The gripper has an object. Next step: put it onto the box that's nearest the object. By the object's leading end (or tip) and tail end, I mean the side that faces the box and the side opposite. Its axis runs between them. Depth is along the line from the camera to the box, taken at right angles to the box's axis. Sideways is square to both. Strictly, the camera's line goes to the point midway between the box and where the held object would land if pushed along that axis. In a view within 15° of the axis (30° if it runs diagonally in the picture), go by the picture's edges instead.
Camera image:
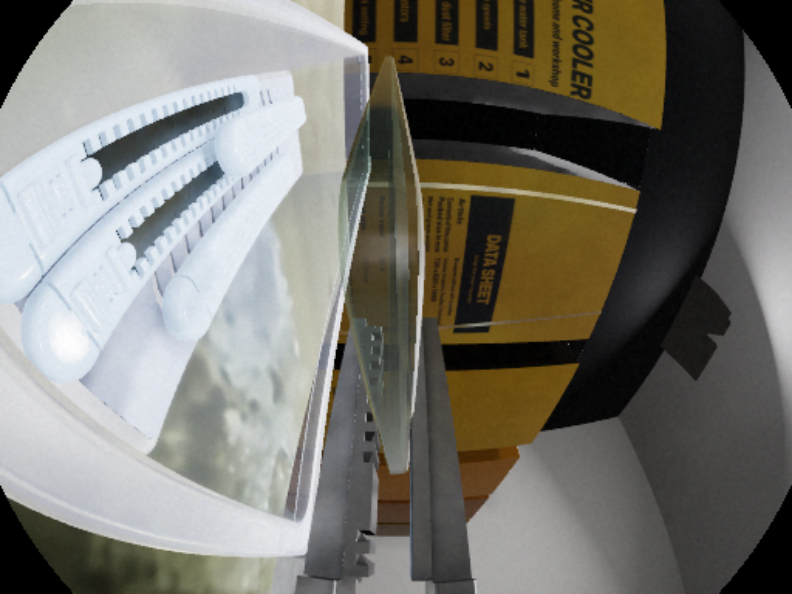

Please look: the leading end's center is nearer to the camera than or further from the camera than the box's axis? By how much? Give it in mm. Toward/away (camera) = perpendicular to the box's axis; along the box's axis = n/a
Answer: Unclear from this view: probably between 19.0 mm further and 38.0 mm further. I'd look again from closer, or from another side.
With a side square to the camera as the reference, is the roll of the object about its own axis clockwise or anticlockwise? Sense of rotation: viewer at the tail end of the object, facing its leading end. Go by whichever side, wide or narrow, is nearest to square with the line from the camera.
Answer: Anticlockwise
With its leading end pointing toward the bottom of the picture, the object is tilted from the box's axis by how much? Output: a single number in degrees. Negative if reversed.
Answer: 2
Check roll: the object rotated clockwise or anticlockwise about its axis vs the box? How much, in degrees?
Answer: 4° anticlockwise
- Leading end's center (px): (385, 168)
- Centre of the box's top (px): (344, 153)
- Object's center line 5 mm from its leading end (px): (393, 168)
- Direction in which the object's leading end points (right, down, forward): [-1.00, 0.03, 0.00]
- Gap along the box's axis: 17.9 mm
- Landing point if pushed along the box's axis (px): (353, 168)
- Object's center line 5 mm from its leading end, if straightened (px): (393, 168)
